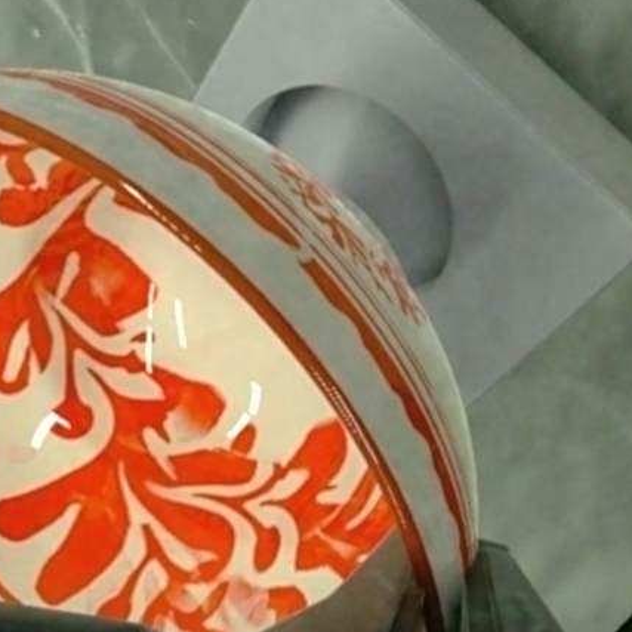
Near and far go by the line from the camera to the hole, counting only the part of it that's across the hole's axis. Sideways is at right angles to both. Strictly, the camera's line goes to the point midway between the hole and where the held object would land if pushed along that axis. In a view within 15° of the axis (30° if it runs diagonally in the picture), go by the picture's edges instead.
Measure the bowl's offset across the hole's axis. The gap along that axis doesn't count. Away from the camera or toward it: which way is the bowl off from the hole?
toward

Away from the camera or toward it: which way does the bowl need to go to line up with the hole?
away

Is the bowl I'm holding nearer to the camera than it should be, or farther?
It's nearer than it should be.

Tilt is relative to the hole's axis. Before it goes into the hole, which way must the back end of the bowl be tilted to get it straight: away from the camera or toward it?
The back end must be tilted 3° toward the camera.
